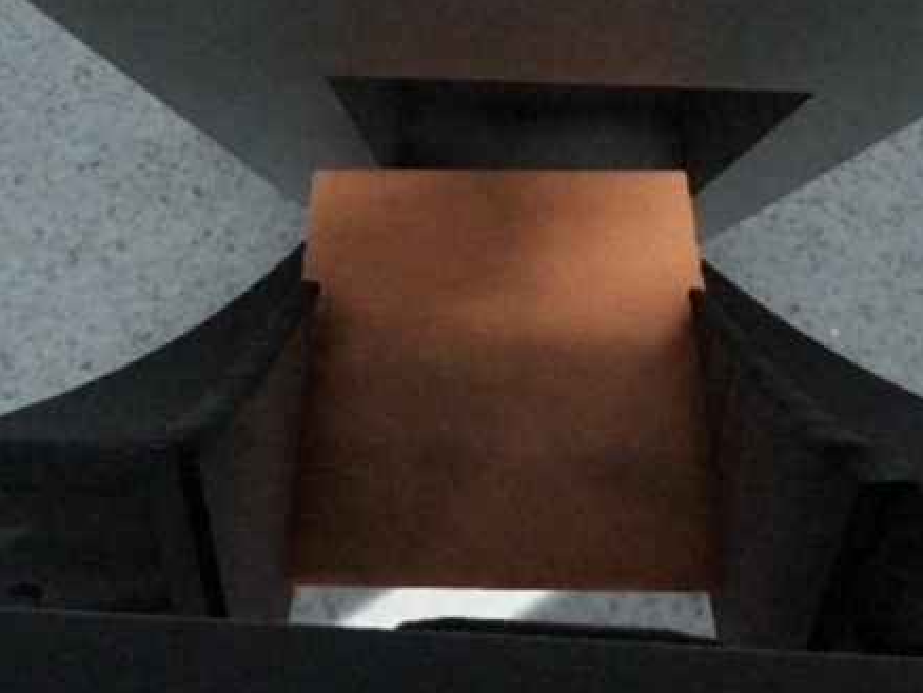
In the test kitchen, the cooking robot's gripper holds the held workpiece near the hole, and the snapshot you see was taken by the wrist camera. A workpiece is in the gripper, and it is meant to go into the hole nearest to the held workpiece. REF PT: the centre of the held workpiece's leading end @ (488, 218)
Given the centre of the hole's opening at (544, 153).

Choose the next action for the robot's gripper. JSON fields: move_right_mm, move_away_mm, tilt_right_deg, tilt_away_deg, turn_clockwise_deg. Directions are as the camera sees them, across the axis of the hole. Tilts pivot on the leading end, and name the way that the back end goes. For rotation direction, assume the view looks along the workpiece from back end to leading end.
{"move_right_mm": 10.2, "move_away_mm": -21.4, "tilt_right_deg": -4, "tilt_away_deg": 4, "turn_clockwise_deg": -4}
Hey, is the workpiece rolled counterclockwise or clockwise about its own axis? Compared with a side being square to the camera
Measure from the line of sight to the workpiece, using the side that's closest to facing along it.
Clockwise
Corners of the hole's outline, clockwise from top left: (323, 74), (817, 92), (685, 203), (393, 187)
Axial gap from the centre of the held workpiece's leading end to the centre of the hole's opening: 7.8 mm
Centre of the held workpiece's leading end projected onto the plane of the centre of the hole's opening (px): (490, 181)
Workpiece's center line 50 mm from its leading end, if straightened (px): (474, 487)
